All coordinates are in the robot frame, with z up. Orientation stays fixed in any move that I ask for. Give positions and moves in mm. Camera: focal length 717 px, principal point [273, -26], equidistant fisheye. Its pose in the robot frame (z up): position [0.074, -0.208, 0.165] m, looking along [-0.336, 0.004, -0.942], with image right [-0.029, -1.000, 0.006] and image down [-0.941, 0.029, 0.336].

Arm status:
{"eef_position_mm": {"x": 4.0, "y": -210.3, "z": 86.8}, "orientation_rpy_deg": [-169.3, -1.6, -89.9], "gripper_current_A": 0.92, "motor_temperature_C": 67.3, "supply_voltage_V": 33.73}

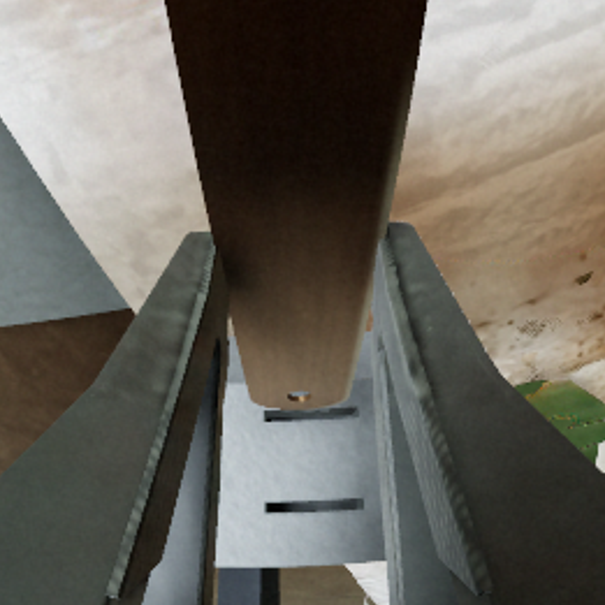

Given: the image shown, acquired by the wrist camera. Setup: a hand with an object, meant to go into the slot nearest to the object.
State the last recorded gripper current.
0.92 A

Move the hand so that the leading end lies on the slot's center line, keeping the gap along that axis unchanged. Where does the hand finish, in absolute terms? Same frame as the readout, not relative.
{"x": 3.7, "y": -213.2, "z": 87.4}
